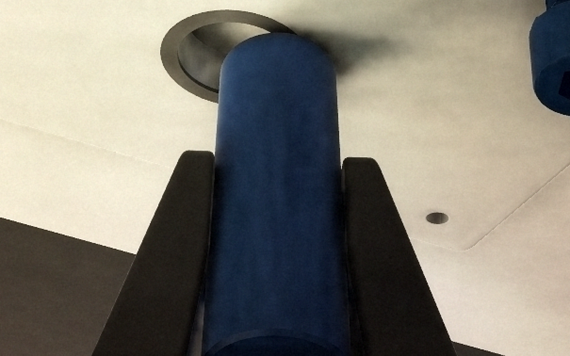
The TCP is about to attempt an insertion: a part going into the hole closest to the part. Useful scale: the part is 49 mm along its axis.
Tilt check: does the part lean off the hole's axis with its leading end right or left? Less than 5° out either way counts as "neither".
neither
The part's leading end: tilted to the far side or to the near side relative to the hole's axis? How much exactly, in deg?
Far side, 10°
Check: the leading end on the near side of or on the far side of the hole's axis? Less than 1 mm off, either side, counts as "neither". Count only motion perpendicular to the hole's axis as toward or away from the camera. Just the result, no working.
Near side
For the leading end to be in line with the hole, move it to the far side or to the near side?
Far side
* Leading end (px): [277, 74]
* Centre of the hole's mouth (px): [235, 61]
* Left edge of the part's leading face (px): [220, 69]
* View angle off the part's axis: 42°
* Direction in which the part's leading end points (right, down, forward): [0.05, -0.65, 0.76]
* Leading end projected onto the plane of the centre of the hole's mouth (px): [279, 60]
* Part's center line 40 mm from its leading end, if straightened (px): [250, 336]
